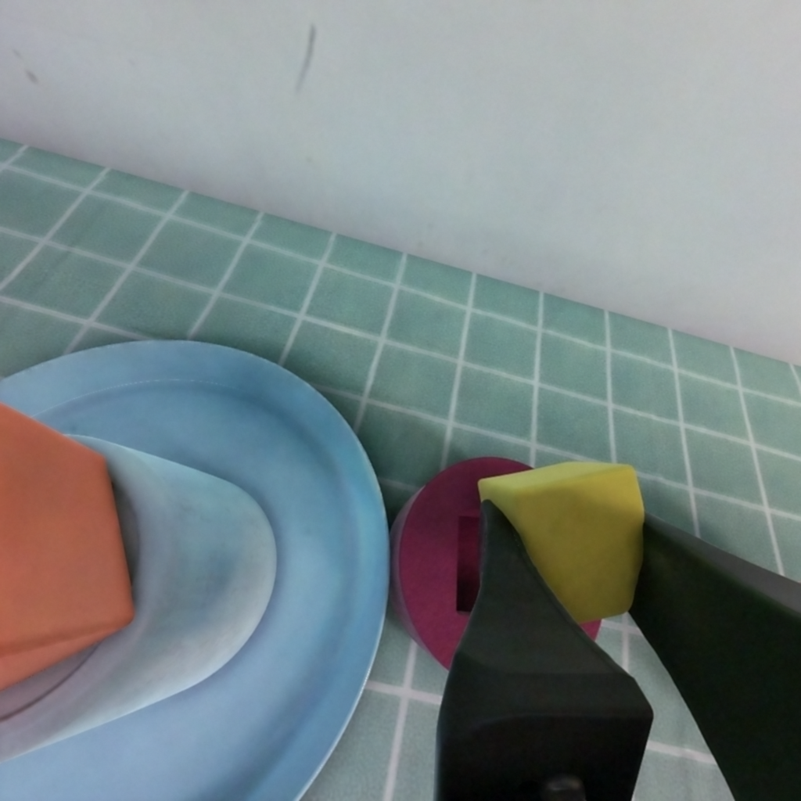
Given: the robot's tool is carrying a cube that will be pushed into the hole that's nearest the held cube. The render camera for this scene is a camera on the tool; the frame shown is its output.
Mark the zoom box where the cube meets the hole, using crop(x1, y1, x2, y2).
crop(320, 340, 650, 670)
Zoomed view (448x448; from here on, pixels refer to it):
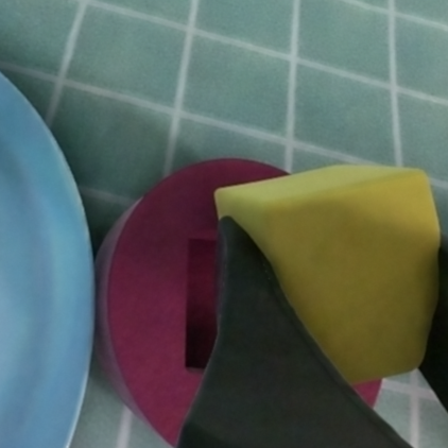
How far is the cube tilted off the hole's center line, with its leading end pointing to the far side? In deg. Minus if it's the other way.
8
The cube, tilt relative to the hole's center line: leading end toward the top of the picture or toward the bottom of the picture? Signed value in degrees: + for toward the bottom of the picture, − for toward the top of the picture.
-15
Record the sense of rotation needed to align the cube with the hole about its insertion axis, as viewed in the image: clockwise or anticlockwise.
clockwise
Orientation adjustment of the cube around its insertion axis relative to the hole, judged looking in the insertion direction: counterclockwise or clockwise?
clockwise
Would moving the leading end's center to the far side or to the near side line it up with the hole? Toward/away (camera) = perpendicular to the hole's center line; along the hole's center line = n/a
Near side
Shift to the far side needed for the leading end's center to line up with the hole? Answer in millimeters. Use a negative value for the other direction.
-5.3
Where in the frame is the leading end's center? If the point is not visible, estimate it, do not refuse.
(291, 244)
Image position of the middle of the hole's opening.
(252, 300)
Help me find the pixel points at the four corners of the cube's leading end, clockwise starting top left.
(211, 186), (341, 164), (372, 304), (238, 330)
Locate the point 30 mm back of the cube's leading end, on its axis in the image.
(359, 272)
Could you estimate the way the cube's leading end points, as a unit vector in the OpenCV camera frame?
[-0.07, 0.15, 0.99]
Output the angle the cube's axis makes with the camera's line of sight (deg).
25°
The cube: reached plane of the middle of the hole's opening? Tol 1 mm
No
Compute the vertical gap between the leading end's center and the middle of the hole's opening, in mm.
18.0 mm
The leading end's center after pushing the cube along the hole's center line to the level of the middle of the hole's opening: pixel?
(259, 252)
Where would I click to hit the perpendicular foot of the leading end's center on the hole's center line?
(285, 299)
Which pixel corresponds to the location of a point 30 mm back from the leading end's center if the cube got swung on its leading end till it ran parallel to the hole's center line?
(369, 226)
